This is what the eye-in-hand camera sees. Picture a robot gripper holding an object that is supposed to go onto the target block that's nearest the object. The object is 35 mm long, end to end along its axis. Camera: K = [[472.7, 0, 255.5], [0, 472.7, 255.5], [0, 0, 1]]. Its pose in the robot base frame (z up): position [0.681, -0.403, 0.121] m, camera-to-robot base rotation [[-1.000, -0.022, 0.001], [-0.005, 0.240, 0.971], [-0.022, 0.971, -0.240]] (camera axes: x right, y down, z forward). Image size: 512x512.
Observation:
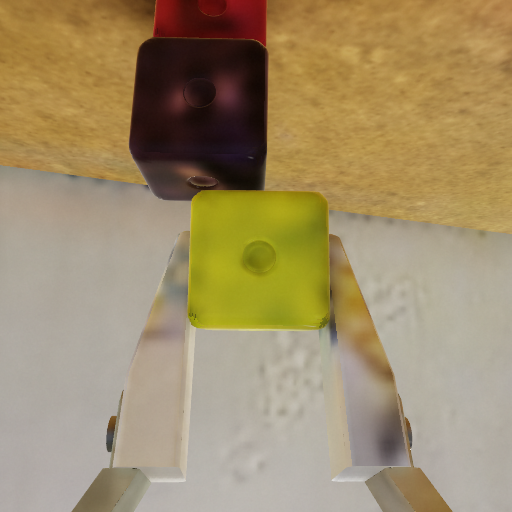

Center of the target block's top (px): [203, 183]
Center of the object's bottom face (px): [259, 206]
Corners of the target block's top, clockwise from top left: [128, 155], [264, 158], [261, 204], [155, 202]
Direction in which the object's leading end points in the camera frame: [0.01, -0.99, 0.17]
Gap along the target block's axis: 5 mm
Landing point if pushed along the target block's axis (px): [259, 188]
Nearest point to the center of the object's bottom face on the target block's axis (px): [202, 200]
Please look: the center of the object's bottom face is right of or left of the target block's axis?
Right
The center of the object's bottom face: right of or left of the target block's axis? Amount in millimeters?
16 mm right
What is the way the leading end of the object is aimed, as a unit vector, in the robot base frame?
[0.01, -0.07, -1.00]
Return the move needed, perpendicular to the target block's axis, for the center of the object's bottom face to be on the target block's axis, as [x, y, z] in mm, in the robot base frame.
[16.2, -3.4, 0.0]
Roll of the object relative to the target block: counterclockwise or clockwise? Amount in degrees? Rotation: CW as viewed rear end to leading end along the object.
0°
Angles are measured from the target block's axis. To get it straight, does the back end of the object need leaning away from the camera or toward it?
Toward the camera
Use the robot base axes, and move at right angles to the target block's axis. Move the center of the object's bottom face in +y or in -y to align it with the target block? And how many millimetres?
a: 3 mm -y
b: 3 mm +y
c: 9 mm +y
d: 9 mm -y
a
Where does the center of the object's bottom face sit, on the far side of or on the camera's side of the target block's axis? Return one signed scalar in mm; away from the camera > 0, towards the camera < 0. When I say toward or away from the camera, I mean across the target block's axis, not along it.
2
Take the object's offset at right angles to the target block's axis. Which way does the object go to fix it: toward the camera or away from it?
Toward the camera, 2 mm.
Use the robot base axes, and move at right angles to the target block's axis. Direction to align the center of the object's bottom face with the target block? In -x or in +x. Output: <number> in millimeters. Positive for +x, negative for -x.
16
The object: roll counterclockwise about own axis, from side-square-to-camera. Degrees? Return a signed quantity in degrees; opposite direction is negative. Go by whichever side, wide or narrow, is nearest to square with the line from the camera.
0
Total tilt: 4°
